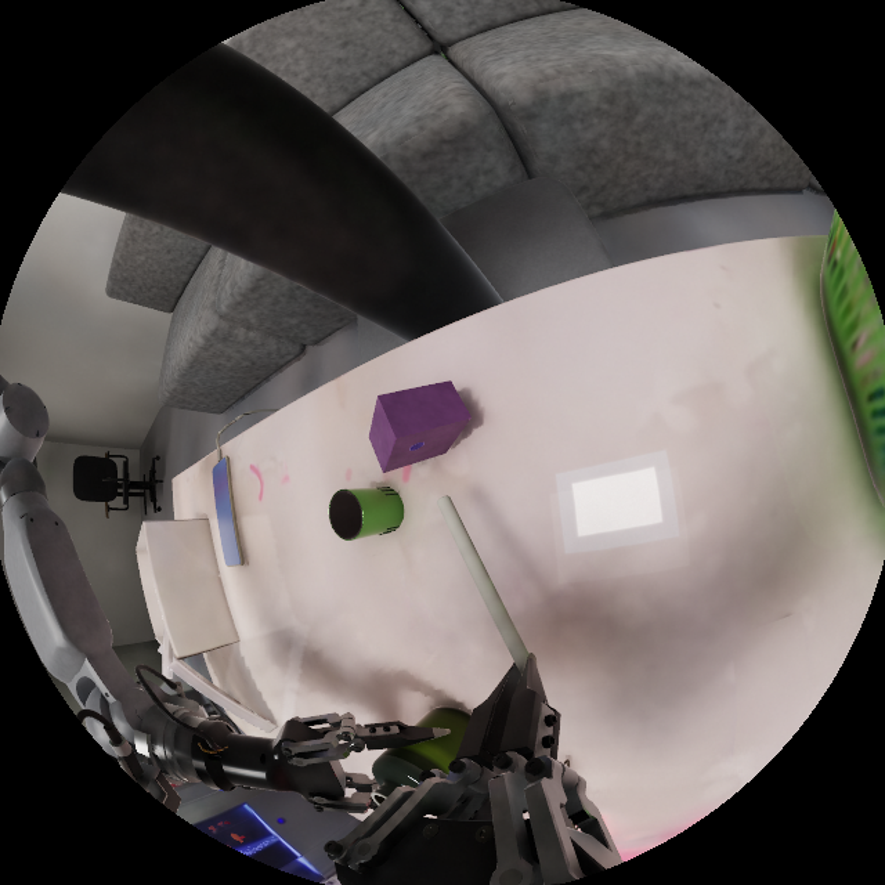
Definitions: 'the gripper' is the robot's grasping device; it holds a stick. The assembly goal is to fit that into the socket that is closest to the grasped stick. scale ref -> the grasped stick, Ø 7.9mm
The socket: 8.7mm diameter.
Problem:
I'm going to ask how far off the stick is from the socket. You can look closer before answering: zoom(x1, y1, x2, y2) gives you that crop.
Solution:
zoom(350, 430, 490, 570)
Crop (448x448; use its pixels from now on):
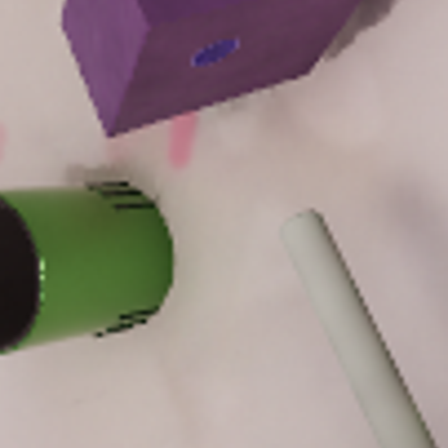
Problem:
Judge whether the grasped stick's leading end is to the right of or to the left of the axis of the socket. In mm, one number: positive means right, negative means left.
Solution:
0.7
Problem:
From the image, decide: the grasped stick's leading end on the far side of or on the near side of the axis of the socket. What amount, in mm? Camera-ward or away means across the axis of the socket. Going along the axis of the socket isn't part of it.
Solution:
Hard to tell from this view: somewhere between 10.0 mm to the near side and 0.0 mm. I'd look again from closer, or from another side.
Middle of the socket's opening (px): x=215, y=52
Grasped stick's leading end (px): x=298, y=221
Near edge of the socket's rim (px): x=211, y=44
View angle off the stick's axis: 69.8°
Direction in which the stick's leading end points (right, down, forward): [-0.40, -0.77, 0.49]
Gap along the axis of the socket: 34.2 mm
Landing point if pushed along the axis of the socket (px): x=217, y=48
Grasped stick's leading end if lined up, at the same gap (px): x=295, y=224
